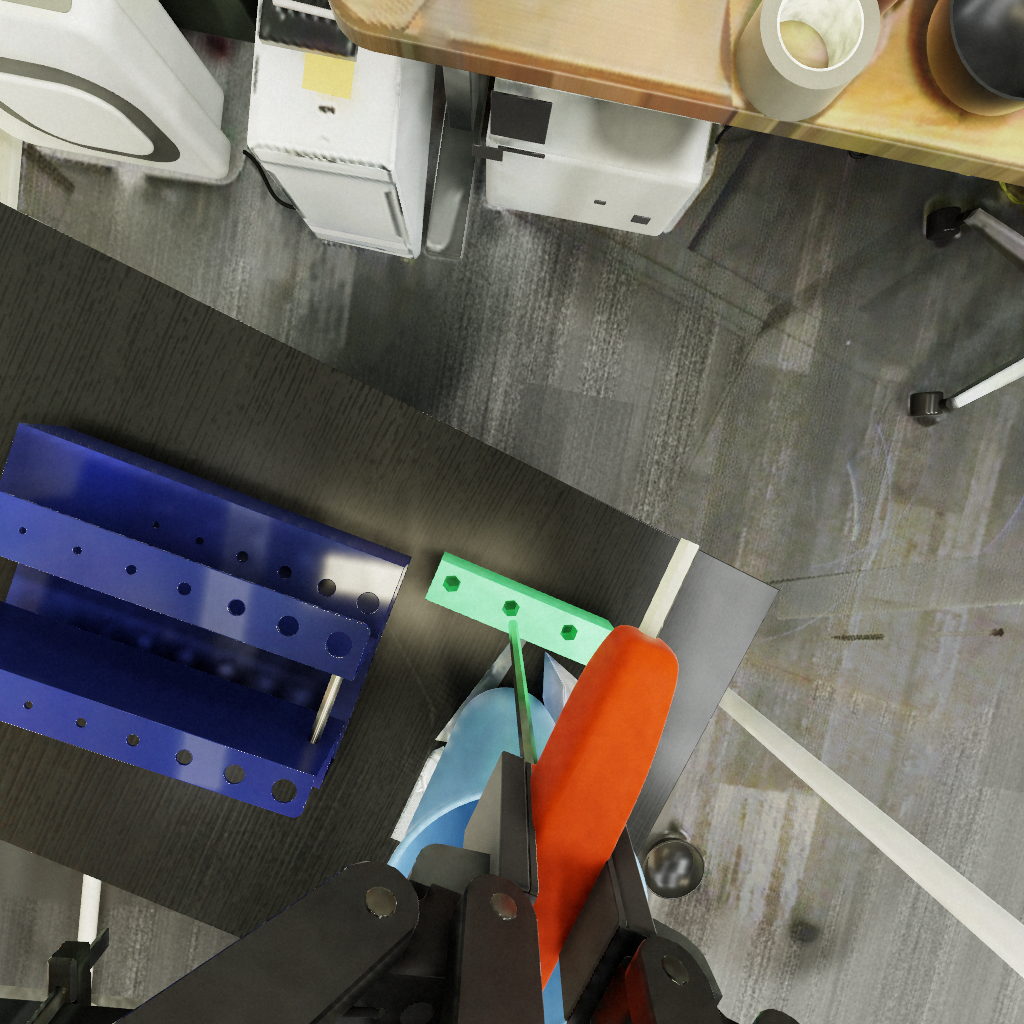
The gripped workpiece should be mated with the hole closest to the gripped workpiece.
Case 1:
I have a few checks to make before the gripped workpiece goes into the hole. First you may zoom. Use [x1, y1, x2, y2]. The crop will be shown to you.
[460, 580, 560, 680]
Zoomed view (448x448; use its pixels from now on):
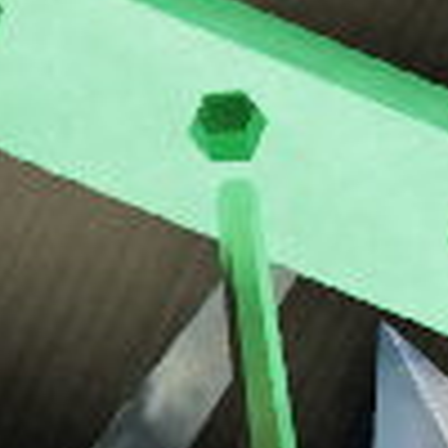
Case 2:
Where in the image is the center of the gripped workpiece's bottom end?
[236, 194]
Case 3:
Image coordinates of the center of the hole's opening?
[227, 126]
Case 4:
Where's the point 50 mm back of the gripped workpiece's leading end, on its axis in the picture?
[267, 341]
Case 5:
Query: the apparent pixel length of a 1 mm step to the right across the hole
8.8
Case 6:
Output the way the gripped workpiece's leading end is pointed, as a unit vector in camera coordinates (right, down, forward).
[-0.05, -0.06, 1.00]
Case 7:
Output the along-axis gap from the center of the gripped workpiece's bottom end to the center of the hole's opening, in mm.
15.1 mm
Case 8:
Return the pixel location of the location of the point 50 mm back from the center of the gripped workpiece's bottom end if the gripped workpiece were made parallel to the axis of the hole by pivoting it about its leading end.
[264, 358]
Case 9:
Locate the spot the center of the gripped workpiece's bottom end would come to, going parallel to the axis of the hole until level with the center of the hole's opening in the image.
[230, 156]
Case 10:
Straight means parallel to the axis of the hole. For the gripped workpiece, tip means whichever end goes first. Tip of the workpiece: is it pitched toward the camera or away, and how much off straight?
Away, 2°
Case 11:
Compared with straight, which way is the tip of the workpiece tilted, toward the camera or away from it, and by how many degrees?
Away from the camera, 2°
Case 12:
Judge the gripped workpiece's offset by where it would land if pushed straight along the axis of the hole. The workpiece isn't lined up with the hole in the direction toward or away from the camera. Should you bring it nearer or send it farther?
Nearer
